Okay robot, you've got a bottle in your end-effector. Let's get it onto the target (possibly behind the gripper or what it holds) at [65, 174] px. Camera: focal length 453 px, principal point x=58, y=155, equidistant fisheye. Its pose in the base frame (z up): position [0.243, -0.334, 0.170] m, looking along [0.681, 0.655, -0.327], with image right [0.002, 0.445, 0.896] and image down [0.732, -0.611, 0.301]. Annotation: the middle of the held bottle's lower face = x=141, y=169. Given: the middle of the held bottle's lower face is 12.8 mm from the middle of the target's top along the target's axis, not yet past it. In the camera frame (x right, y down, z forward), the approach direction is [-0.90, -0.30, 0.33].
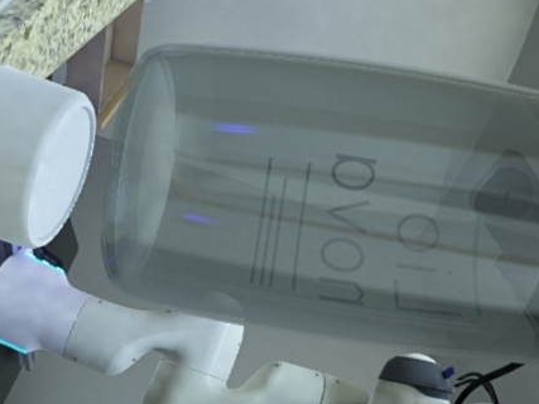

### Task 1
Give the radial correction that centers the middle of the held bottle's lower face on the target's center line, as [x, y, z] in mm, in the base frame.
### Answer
[-3.0, -11.5, 0.0]
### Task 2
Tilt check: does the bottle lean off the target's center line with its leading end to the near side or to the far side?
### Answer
far side
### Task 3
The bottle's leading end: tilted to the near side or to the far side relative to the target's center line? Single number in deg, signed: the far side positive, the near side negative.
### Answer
5
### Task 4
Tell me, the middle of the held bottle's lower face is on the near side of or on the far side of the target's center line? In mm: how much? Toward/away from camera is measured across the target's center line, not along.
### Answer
far side, 10.2 mm
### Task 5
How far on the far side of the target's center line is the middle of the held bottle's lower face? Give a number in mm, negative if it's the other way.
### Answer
10.2
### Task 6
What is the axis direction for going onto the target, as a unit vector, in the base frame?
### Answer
[0.00, 0.00, -1.00]
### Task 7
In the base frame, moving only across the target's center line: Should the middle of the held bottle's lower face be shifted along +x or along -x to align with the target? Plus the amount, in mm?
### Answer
-x, 3.0 mm
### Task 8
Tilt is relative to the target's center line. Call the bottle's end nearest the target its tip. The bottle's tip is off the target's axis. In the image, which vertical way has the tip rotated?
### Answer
Down
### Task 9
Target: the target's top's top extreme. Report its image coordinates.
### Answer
x=91, y=98
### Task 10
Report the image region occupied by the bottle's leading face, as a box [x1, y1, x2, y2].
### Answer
[97, 44, 168, 290]
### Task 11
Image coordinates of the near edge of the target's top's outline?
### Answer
x=37, y=168
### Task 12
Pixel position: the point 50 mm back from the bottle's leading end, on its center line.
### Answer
x=366, y=202
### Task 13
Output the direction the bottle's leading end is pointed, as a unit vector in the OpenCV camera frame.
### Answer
[-0.90, -0.13, 0.41]
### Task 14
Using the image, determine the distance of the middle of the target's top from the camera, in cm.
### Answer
9.3 cm
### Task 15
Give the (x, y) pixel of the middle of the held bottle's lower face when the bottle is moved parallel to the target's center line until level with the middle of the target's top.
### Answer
x=87, y=151
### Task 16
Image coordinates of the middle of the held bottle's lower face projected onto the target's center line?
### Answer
x=124, y=194
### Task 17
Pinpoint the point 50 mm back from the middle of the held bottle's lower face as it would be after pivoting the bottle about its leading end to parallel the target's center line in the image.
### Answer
x=352, y=239
